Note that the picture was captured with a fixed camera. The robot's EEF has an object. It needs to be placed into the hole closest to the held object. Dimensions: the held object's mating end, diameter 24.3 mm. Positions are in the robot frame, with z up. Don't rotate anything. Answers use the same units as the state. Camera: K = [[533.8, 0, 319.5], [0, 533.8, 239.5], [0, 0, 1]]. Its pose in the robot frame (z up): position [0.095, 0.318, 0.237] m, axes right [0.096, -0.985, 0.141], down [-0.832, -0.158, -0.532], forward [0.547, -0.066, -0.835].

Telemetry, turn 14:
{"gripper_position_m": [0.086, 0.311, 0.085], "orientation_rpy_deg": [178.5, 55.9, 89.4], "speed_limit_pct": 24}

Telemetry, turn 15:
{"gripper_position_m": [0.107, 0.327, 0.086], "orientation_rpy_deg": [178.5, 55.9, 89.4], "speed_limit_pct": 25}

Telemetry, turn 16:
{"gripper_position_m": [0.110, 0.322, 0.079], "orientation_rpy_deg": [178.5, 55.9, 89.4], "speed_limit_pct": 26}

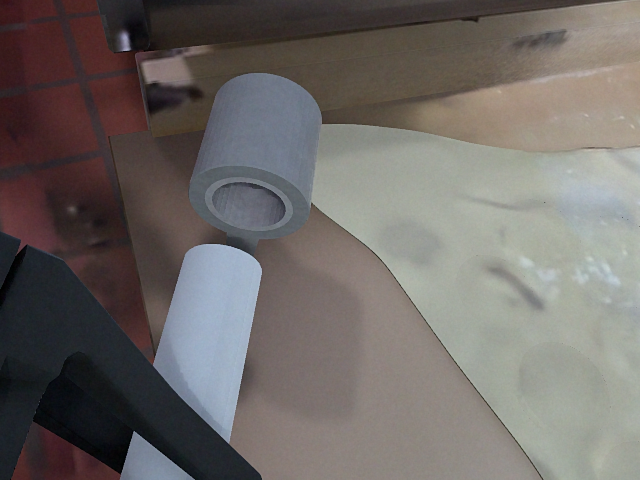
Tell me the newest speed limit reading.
26%
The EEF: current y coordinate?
0.322 m
